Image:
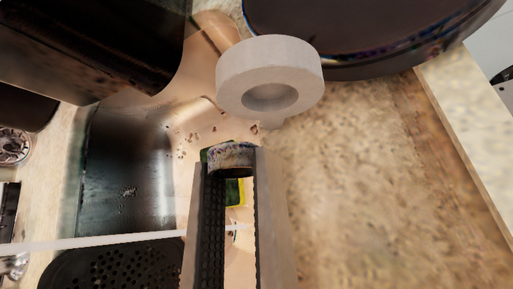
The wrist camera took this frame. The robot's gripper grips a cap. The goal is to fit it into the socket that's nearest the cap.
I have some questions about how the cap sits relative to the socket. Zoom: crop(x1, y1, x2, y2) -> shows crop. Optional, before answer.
crop(120, 20, 330, 230)
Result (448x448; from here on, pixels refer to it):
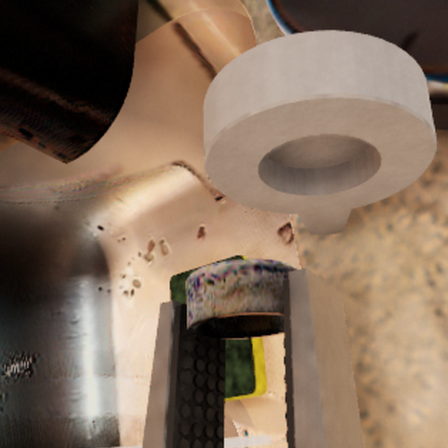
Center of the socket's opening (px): x=319, y=168
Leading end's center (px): x=243, y=275
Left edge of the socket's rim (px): x=257, y=172
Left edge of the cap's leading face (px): x=187, y=280
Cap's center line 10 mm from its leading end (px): x=246, y=313
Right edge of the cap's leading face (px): x=300, y=270
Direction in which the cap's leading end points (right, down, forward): [-0.09, -0.95, 0.29]
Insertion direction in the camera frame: [-0.06, -0.95, 0.31]
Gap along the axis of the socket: 23 mm
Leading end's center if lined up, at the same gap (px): x=326, y=255
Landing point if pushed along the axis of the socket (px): x=241, y=195

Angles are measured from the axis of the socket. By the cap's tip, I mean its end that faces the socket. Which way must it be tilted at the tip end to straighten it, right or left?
right

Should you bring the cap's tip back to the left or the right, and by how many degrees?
The right, 2.0°

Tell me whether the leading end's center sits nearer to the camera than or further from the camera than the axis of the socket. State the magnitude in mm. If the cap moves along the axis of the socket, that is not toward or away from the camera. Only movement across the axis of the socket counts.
Further, 13 mm

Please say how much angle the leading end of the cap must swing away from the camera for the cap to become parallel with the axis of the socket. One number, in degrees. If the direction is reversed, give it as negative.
0.6
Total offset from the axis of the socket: 24 mm
